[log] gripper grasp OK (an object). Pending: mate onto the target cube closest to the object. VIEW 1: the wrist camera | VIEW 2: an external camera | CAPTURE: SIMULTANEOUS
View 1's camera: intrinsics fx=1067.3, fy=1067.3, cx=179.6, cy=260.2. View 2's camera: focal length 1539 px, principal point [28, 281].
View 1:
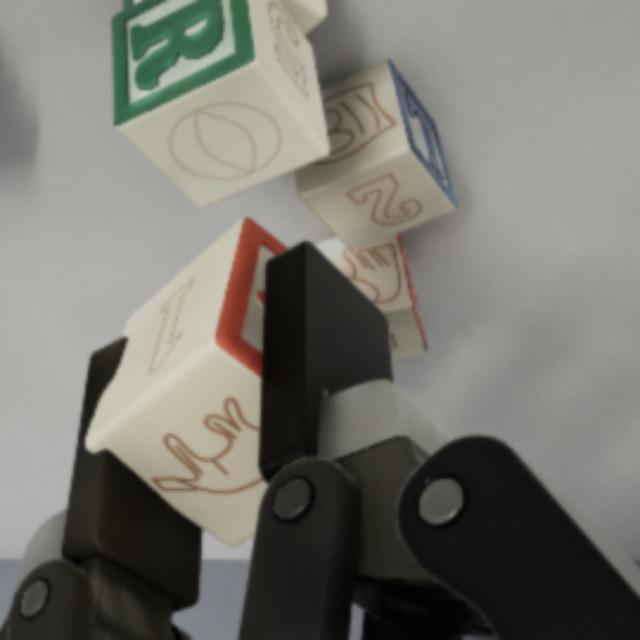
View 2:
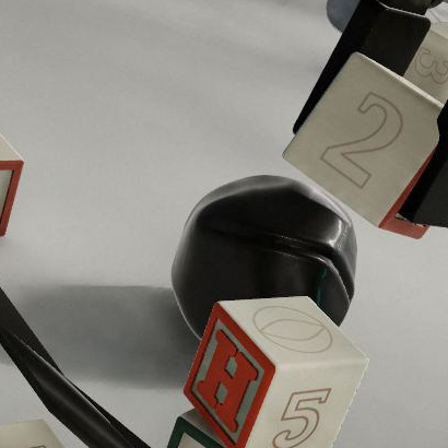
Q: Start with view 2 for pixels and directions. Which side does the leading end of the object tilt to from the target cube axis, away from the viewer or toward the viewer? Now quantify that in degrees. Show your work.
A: If it were straight, the object would be seen about 66° from end-on
It's seen about 84° from end-on
Its back end leans 84 - 66 = 18° away from the viewer, so its leading end points toward the viewer
Answer: toward, 18°
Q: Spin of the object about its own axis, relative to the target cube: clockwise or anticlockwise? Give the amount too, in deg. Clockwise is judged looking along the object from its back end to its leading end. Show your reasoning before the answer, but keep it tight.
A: Across its leading end, its midline runs from [302, 164] to [400, 236]
Matched to the target cube, that would run from [313, 169] to [389, 231]
So it's rolled about 20° anticlockwise
Answer: anticlockwise, 20°
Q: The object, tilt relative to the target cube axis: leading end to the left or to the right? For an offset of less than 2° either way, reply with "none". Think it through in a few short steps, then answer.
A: Leading end at [350, 199]
30 mm back along its center line: [423, 94]
If it were straight, that would be at [394, 88]
The difference has a component of 30.6 px to the right
At about 4.36 px/mm, that's 30.6 / 4.36 = 7.0 mm
Its back end leans asin(7.0 / 30) = 13° that way, so its leading end points to the left
Answer: left
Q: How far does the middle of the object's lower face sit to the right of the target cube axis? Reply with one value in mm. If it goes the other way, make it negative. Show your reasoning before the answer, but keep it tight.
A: Leading end at [350, 199], target cube at [292, 329]
Gap along the axis ≈ 39.5 mm
Pushed straight on, it lands at [297, 333]
Its miss has a component of 6.0 px to the right
Scale that way ≈ 3.99 px/mm
Offset = 6.0 / 3.99 = 1.5 mm
Answer: 1.5
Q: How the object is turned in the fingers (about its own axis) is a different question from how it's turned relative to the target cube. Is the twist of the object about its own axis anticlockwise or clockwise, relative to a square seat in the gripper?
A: anticlockwise
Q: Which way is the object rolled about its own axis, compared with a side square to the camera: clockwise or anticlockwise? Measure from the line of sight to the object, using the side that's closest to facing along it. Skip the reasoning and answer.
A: clockwise
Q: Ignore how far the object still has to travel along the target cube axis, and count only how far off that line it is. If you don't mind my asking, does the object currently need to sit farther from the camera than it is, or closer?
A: farther
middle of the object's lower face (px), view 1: [252, 319]
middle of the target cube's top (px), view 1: [224, 142]
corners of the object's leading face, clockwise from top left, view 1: [125, 317], [246, 210], [387, 322], [258, 414]
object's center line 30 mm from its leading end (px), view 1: [225, 456]
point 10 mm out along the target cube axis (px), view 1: [229, 184]
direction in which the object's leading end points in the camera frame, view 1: [0.18, -0.60, 0.78]
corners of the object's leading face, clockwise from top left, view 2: [278, 156], [324, 172], [420, 242], [378, 229]
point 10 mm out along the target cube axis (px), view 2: [305, 296]
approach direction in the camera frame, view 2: [-0.23, 0.83, 0.50]
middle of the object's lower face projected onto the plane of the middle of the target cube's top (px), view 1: [233, 137]
